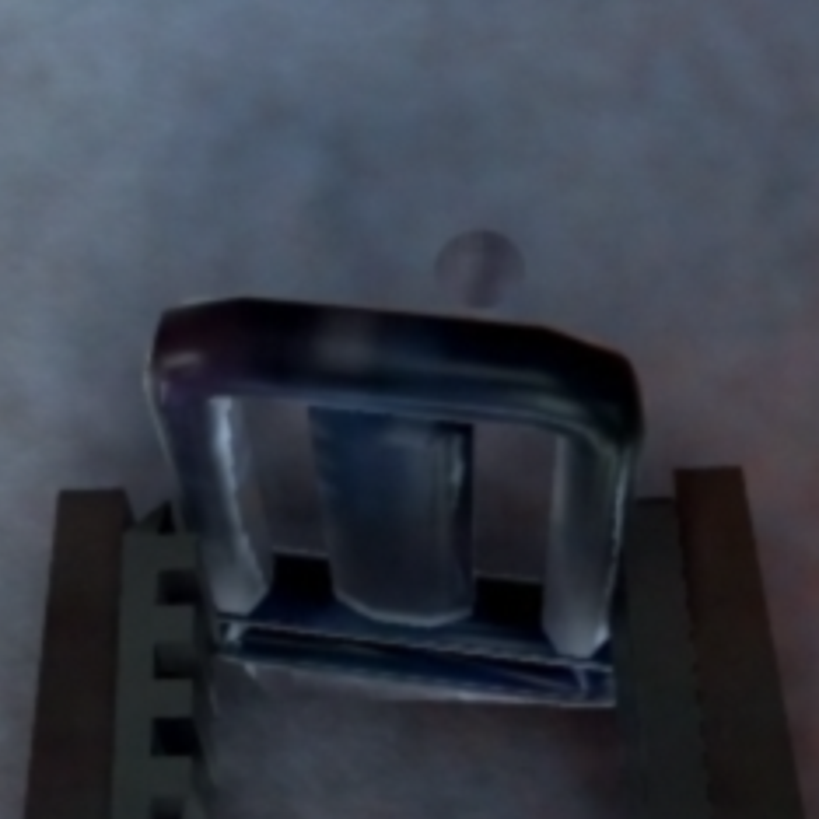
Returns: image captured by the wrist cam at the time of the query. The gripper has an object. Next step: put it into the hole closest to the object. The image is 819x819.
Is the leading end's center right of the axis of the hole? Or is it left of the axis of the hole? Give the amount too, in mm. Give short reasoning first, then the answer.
Leading end at (410, 662), hole at (485, 652)
Gap along the axis ≈ 3.5 mm
Pushed straight in, it lands at (411, 680)
Its miss has a component of 73.5 px left
Scale that way ≈ 15.44 px/mm
Offset = 73.5 / 15.44 = 4.8 mm
Answer: left, 4.8 mm
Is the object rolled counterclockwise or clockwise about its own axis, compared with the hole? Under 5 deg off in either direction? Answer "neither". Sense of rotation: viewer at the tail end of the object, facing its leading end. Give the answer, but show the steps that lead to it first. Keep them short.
Across its leading end, its midline runs from (200, 635) to (627, 690)
Matched to the hole, that would run from (197, 660) to (628, 664)
So it's rolled about 7° clockwise
Answer: clockwise
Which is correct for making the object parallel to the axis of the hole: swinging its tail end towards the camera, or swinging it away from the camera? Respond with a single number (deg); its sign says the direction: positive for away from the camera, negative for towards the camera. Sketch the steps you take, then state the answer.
If it were straight, the object would be seen about 19° from end-on
It's seen about 19° from end-on
Its tail end leans 19 - 19 = 0°
Answer: 0
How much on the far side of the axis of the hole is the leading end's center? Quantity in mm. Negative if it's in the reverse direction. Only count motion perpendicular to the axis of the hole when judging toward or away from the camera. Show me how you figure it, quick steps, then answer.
Leading end at (410, 662), hole at (485, 652)
Gap along the axis ≈ 3.5 mm
Pushed straight in, it lands at (411, 680)
Its miss has a component of 30.1 px towards the camera
Scale that way ≈ 14.83 px/mm
Offset = 30.1 / 14.83 = 2.0 mm
Answer: -2.0
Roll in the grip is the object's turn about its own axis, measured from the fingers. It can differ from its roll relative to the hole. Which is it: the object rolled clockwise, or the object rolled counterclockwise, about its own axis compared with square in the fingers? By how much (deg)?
clockwise, 9 deg
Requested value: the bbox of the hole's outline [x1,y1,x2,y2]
[244, 603, 727, 703]
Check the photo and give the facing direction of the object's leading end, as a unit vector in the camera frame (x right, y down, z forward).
[0.08, 0.50, 0.86]
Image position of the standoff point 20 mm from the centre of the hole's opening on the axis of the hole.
(492, 535)
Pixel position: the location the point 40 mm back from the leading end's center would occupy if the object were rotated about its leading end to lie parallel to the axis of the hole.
(402, 381)
